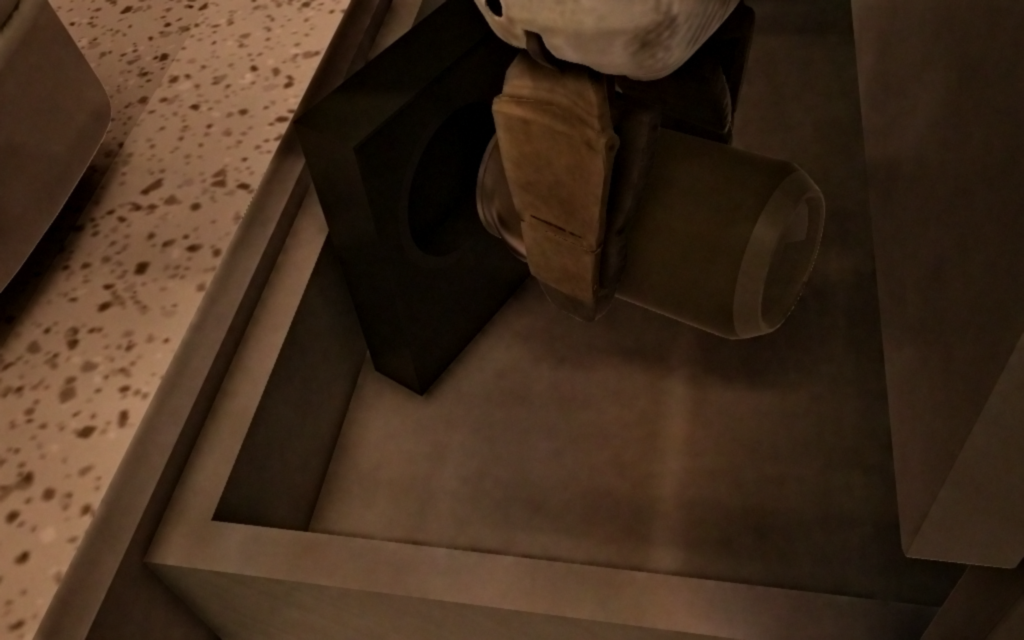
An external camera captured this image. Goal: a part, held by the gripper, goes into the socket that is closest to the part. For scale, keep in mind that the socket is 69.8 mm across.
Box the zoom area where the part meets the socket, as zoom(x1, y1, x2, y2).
zoom(350, 0, 920, 570)
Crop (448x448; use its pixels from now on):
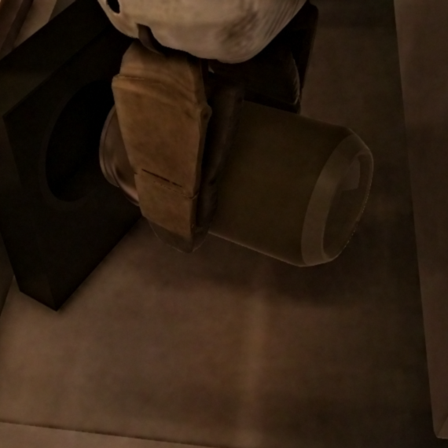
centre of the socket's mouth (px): (86, 142)
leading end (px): (130, 136)
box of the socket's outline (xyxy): [45, 80, 123, 201]
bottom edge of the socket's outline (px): (63, 201)
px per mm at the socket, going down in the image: 1.8
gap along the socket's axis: 25.4 mm
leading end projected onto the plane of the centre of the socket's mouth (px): (93, 121)

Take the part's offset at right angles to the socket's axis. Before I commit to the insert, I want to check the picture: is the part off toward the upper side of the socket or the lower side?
It's off toward the upper side in the picture.

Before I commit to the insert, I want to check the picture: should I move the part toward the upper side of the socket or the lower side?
Move it toward the lower side in the picture.

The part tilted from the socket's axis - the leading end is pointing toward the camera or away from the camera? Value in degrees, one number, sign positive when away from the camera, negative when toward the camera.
5

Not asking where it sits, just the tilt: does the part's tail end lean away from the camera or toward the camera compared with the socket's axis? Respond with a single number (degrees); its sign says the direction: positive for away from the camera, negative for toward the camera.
-5

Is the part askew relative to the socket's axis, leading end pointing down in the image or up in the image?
down

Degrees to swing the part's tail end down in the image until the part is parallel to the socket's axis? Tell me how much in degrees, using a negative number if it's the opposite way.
3
